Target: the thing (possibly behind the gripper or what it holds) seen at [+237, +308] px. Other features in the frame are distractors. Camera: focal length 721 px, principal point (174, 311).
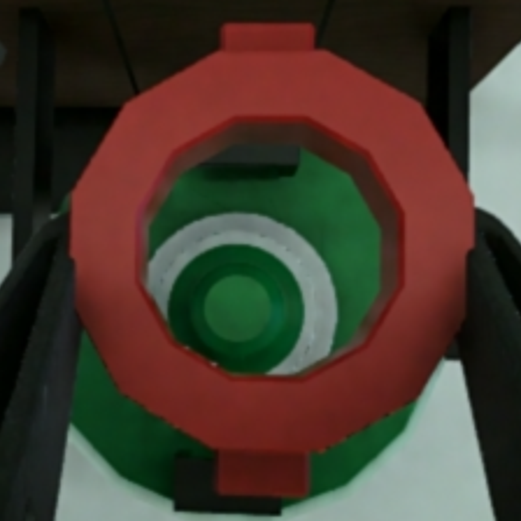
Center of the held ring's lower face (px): (262, 258)
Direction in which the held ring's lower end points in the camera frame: [0.06, 0.05, 1.00]
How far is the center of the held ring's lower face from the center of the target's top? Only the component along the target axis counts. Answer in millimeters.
Unclear when looking along the axis: roughly 25 to 41 mm. A side view would help.
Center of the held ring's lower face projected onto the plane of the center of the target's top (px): (255, 272)
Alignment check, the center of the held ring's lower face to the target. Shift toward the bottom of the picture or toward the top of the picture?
Down
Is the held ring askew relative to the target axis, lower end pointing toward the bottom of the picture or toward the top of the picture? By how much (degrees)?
0°
